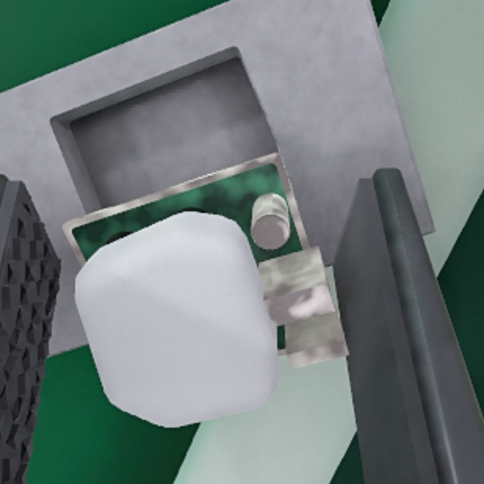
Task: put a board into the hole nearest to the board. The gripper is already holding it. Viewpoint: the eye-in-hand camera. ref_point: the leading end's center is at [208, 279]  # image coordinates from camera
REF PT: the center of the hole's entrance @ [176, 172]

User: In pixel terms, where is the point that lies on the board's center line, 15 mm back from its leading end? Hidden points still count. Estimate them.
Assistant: [199, 319]
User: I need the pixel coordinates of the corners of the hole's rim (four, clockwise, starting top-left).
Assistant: [47, 118], [244, 41], [305, 226], [116, 290]
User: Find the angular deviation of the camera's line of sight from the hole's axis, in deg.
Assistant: 9 degrees
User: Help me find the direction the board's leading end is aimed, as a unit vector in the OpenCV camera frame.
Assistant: [0.08, -0.42, 0.91]
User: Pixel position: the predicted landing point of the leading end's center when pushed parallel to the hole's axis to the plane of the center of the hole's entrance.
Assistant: [215, 261]
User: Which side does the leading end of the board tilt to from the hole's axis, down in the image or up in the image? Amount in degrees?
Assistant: Up, 13 degrees
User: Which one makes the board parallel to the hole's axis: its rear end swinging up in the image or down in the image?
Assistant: Up
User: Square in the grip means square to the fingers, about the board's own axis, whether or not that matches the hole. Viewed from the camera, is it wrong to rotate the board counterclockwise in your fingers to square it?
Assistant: Yes
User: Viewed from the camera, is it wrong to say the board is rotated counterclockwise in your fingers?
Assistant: No
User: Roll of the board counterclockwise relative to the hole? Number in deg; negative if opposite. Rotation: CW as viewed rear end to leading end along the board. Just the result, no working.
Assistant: -1
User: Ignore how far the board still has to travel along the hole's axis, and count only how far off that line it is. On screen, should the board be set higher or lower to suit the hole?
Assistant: higher
